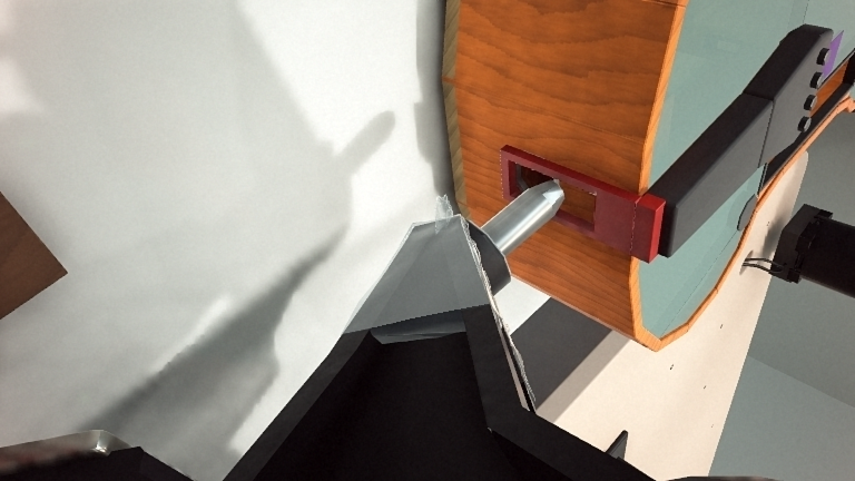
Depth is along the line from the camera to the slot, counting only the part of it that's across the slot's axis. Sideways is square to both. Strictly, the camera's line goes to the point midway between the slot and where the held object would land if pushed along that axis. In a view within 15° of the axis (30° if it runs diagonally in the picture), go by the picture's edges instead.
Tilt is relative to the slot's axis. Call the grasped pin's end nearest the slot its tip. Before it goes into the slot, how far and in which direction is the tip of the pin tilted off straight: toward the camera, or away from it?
18° toward the camera
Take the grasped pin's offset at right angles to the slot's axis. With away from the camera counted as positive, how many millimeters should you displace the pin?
13 mm
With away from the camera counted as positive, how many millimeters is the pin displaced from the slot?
-13 mm
